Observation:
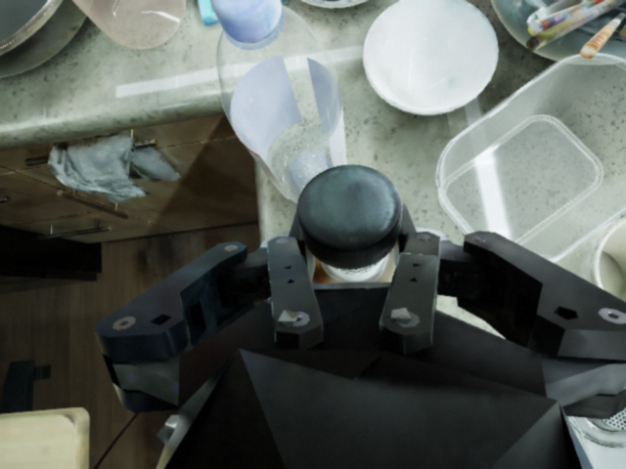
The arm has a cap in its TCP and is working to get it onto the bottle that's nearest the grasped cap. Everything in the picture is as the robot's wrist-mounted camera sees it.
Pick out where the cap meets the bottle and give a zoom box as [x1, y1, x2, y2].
[260, 140, 440, 320]
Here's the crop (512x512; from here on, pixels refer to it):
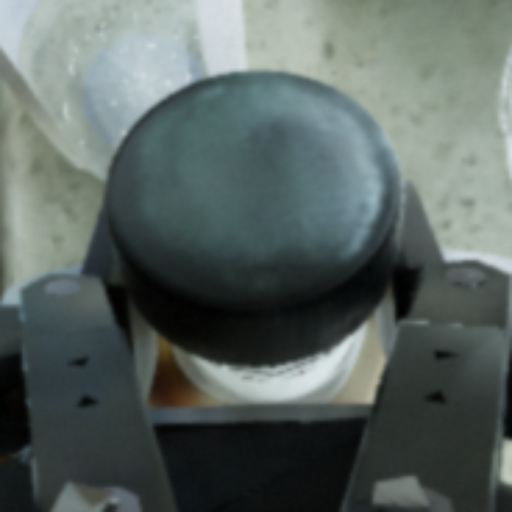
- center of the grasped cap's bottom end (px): (256, 242)
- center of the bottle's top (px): (263, 274)
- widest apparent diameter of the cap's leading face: 279 px
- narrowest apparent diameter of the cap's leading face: 235 px
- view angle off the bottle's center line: 9 degrees
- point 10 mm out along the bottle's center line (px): (262, 264)
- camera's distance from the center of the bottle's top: 18.2 cm
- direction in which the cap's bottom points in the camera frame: [0.13, 0.52, 0.85]
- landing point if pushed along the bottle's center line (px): (259, 273)

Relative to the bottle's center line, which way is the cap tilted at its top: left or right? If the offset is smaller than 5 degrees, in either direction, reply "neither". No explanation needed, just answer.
neither

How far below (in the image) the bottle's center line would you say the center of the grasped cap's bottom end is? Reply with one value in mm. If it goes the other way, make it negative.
-0.2

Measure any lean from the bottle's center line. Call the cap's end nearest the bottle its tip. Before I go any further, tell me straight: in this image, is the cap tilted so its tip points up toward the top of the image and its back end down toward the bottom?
No

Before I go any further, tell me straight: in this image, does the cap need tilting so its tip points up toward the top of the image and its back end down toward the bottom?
Yes
